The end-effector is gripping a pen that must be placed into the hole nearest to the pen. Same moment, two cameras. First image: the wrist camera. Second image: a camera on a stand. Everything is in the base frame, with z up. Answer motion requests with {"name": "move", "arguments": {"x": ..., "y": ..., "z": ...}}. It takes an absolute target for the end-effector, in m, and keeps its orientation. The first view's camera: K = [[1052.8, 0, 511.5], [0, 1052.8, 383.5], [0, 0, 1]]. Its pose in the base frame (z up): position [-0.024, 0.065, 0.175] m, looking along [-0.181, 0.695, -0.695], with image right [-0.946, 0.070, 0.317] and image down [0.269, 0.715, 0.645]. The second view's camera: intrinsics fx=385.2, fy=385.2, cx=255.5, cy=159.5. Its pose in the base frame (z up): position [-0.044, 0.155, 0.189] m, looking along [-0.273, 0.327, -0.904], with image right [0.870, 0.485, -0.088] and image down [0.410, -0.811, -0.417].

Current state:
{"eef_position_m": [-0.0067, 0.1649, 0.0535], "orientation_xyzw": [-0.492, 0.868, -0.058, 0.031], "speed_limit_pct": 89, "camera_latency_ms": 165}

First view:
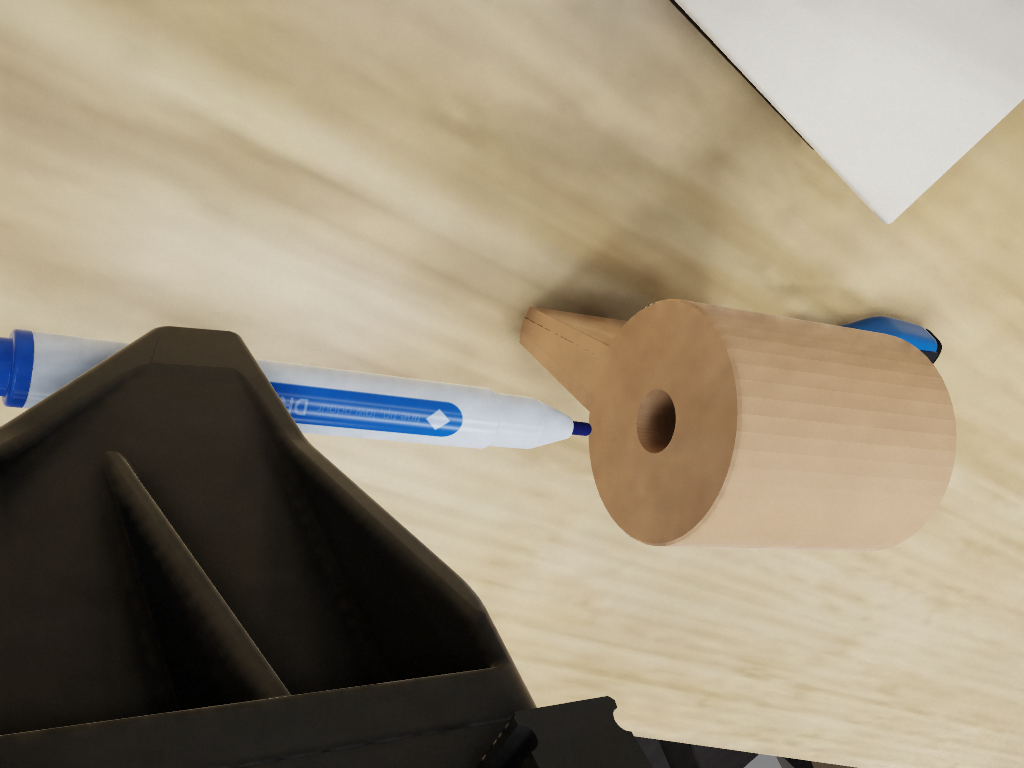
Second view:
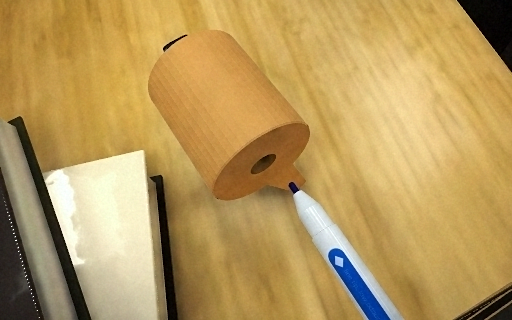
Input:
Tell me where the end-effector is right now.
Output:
[-0.0067, 0.1649, 0.0535]
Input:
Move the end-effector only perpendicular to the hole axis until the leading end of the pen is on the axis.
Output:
{"name": "move", "arguments": {"x": -0.0086, "y": 0.1613, "z": 0.0544}}
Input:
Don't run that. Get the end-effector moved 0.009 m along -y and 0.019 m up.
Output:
{"name": "move", "arguments": {"x": -0.0067, "y": 0.1559, "z": 0.0725}}
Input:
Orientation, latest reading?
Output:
[-0.492, 0.868, -0.058, 0.031]
